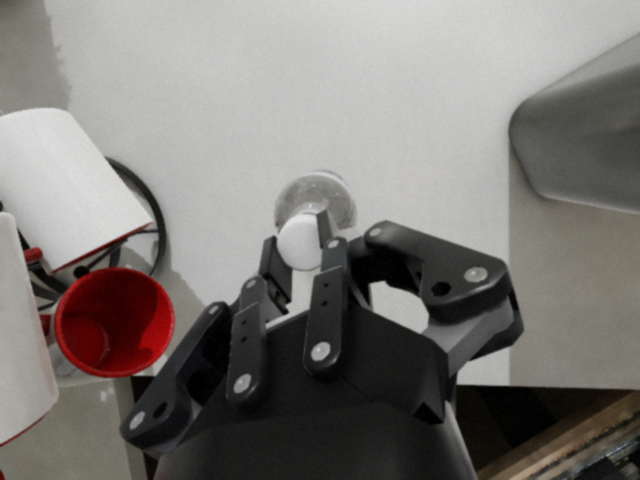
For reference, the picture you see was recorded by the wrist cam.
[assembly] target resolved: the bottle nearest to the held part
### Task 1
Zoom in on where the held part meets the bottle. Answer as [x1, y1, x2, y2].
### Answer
[260, 190, 360, 290]
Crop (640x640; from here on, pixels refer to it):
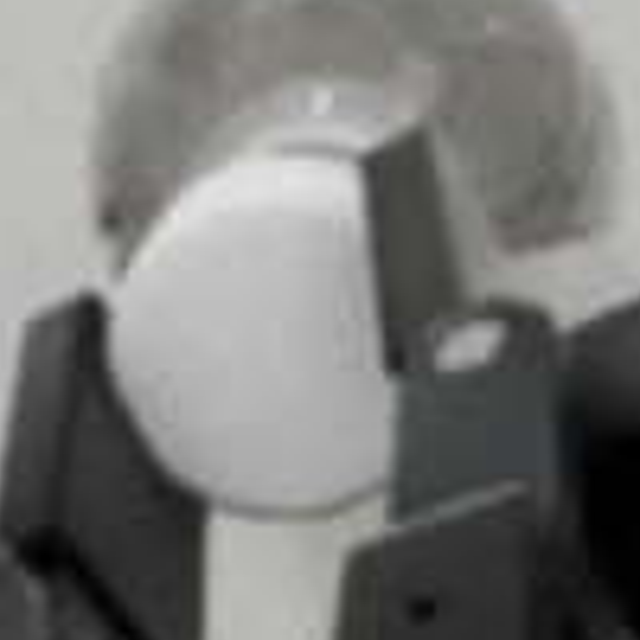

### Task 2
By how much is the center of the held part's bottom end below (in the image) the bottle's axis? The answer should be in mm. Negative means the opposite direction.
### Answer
1.7

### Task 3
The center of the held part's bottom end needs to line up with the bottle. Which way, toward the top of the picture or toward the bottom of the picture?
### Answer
Up

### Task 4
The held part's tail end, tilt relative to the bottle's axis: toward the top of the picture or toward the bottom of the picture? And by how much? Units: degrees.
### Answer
0°

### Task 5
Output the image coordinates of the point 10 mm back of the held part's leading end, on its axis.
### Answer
[283, 346]

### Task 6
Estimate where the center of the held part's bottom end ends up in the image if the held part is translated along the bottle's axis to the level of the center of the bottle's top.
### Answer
[317, 258]

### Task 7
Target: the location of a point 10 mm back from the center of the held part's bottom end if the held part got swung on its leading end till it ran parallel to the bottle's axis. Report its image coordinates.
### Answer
[283, 345]

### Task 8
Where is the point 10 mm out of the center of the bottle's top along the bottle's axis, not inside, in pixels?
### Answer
[316, 262]

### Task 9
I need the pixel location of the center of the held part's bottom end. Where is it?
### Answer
[293, 318]

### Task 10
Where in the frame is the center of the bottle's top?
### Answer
[324, 242]
